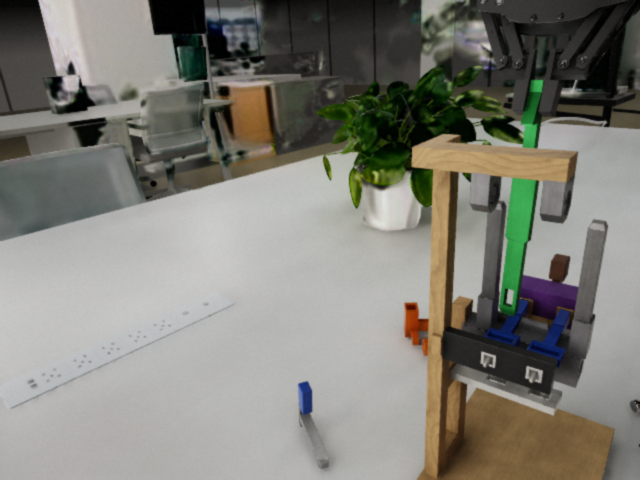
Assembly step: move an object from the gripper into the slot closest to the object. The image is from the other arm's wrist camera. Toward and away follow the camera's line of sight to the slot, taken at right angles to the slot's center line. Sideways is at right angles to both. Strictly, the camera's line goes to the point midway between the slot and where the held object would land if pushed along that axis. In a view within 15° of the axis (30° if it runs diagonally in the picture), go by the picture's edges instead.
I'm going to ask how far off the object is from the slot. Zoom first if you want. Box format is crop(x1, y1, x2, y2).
crop(450, 250, 550, 350)
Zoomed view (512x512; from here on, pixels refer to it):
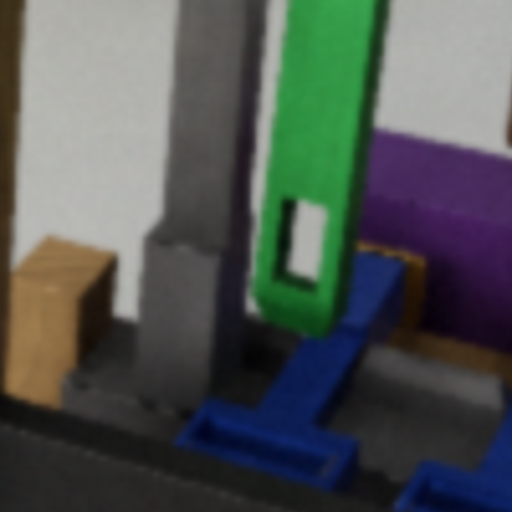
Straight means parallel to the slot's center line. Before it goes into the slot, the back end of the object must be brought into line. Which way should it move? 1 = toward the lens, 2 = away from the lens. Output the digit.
1
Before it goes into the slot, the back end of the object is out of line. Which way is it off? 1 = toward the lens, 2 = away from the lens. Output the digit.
2
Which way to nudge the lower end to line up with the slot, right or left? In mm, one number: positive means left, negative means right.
2.5
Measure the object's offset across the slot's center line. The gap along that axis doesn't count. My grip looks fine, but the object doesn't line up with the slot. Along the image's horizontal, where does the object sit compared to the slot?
To the right of it.
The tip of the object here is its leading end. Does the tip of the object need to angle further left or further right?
Further right
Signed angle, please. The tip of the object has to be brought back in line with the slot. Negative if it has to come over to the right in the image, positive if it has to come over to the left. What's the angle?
-2°
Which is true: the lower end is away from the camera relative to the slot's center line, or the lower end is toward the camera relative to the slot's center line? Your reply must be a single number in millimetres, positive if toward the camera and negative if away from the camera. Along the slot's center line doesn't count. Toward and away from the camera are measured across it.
-2.2
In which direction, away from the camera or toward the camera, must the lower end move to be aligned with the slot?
Toward
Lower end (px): (295, 328)
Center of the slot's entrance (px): (265, 444)
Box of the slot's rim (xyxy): [194, 414, 337, 475]
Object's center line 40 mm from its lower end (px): (331, 60)
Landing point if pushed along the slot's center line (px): (284, 438)
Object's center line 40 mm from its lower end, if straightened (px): (321, 70)
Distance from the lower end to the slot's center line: 3.3 mm
